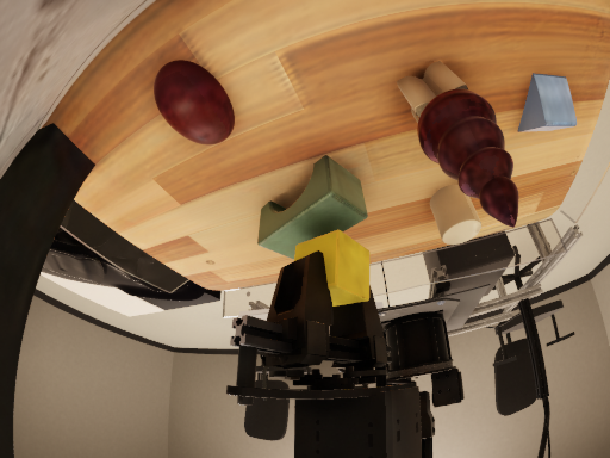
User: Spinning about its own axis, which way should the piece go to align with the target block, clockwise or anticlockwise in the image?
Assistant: It should go anticlockwise.
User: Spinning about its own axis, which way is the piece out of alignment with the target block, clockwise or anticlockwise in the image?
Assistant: It's out clockwise.
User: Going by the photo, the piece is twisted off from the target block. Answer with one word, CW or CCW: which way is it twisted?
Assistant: CW
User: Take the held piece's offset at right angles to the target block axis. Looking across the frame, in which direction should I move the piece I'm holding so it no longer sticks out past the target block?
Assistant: To the left.
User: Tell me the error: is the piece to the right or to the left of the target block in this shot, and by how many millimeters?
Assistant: To the right, 13 millimeters
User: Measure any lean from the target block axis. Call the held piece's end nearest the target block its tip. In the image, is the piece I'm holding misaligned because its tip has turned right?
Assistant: Yes
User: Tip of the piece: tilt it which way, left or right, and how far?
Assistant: 7° to the left
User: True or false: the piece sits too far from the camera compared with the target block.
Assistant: True
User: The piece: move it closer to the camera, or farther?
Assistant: Closer
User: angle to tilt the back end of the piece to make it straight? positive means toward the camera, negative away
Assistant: +4°
